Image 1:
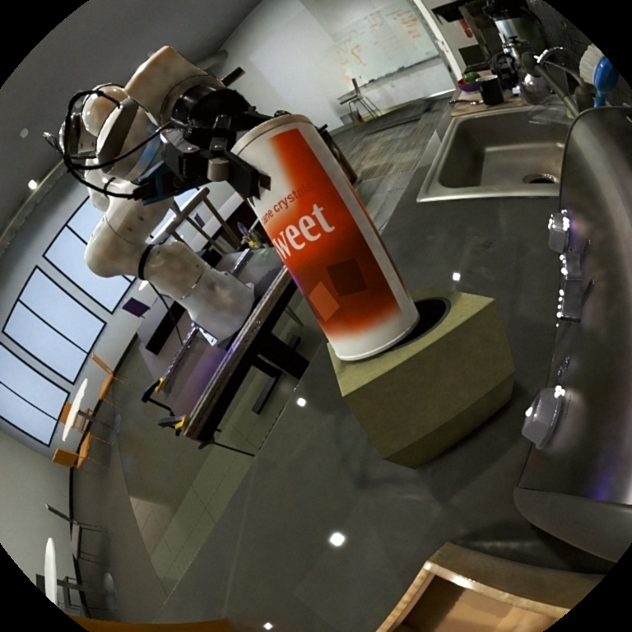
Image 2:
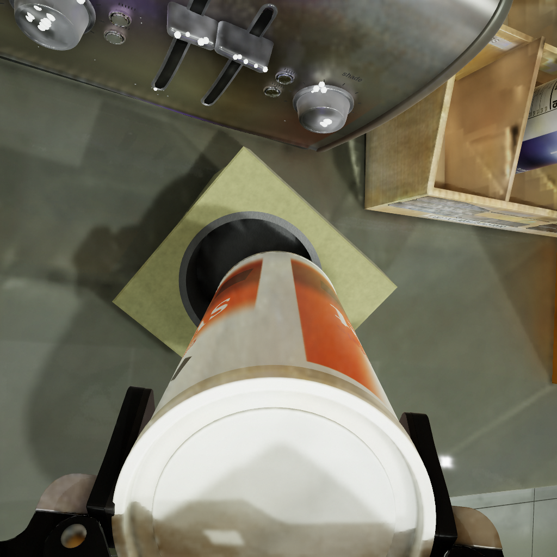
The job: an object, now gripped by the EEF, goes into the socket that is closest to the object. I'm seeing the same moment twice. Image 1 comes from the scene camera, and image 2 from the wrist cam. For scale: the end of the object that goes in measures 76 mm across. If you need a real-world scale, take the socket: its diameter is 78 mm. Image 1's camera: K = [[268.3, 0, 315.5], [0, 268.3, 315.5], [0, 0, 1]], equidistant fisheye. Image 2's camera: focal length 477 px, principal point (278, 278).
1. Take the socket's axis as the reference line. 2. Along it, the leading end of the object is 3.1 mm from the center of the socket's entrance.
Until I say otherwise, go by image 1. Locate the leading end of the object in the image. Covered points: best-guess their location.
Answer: (377, 333)

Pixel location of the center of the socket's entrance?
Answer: (403, 323)

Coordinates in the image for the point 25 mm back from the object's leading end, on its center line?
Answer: (363, 307)

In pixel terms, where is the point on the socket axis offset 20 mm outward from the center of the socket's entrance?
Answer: (392, 302)

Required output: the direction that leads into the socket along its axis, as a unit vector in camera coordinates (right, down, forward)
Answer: [0.50, 0.85, 0.17]

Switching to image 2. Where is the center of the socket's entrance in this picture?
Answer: (251, 283)

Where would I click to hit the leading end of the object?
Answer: (275, 313)

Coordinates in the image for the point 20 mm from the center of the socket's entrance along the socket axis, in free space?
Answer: (249, 292)

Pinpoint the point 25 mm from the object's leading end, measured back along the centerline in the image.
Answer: (275, 326)

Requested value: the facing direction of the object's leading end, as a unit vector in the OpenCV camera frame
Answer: [0.00, -0.22, 0.98]

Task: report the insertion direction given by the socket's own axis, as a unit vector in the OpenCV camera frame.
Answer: [0.00, -0.24, 0.97]

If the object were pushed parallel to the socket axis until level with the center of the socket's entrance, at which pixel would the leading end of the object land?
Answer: (275, 311)

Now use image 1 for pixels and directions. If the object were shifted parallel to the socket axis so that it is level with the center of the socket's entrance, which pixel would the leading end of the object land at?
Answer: (378, 336)

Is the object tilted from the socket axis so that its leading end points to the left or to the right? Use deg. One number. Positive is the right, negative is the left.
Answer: -1

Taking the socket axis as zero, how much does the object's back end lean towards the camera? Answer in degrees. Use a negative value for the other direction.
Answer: 1

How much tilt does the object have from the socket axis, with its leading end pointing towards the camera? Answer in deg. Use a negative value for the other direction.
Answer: -1
